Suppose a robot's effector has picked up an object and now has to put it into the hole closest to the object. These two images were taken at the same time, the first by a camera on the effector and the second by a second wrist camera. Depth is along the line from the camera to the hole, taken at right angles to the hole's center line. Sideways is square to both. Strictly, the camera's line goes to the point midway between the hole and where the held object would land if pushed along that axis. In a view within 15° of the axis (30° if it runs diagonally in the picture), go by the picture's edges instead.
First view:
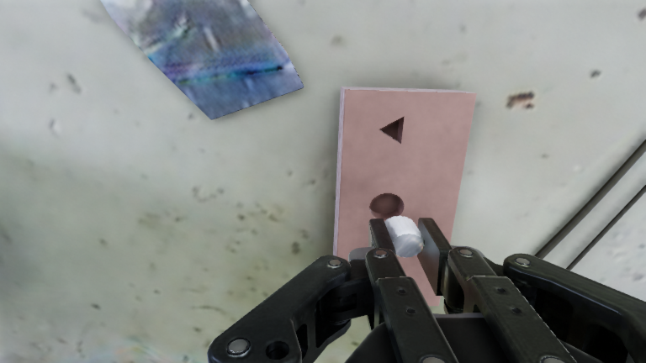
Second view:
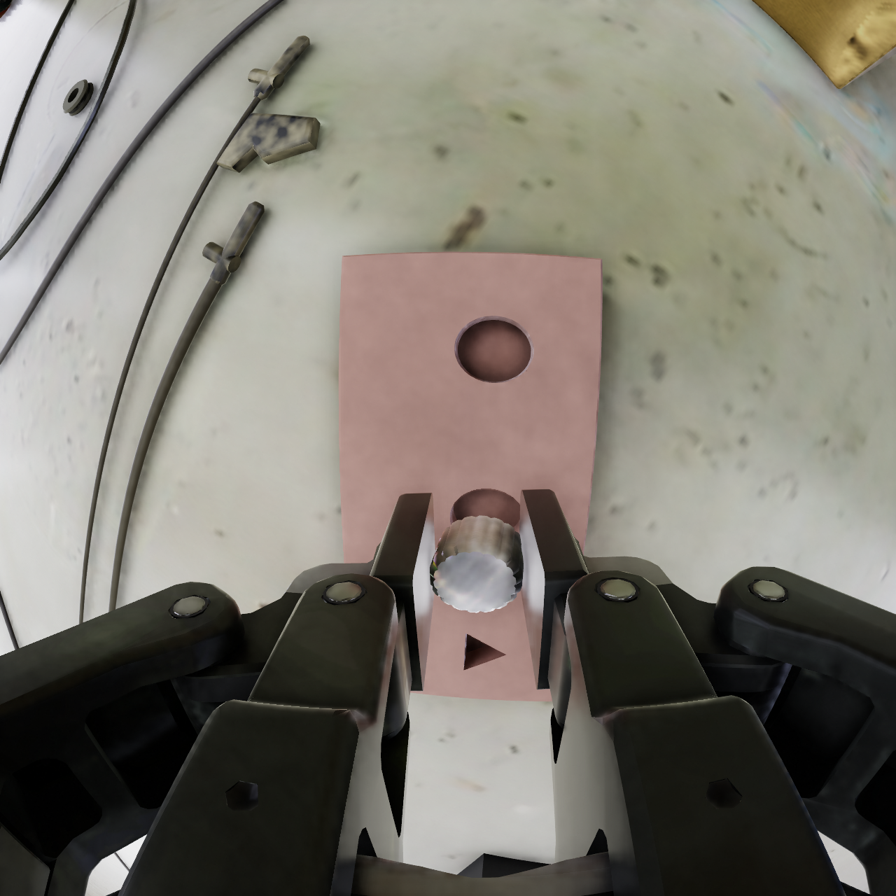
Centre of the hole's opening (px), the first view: (386, 207)
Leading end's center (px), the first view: (398, 229)
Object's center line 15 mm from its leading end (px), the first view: (406, 244)
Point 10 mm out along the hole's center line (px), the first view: (390, 214)
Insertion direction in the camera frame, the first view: [-0.03, -0.33, 0.94]
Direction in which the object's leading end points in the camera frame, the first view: [-0.05, -0.33, 0.94]
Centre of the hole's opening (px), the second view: (487, 519)
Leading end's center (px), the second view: (481, 549)
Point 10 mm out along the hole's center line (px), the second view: (486, 532)
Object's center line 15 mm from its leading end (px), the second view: (476, 581)
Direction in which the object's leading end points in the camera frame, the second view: [0.13, -0.18, 0.97]
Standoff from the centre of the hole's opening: 25.0 mm
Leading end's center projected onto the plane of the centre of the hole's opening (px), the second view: (485, 512)
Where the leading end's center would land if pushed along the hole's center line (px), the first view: (387, 209)
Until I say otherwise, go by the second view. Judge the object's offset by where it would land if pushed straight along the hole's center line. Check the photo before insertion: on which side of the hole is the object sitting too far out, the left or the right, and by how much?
The left, 0.7 mm
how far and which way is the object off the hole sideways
0.7 mm left
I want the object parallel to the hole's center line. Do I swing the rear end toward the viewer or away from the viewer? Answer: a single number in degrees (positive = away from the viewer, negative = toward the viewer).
0
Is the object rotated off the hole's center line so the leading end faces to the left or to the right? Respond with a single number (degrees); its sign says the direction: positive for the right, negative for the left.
1
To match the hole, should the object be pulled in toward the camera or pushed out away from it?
Pushed out
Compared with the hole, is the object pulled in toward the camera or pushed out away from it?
Pulled in
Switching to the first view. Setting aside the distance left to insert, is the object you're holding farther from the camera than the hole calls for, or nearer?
Farther
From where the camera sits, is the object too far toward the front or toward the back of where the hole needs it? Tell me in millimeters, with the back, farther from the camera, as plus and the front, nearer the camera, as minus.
+1.9 mm
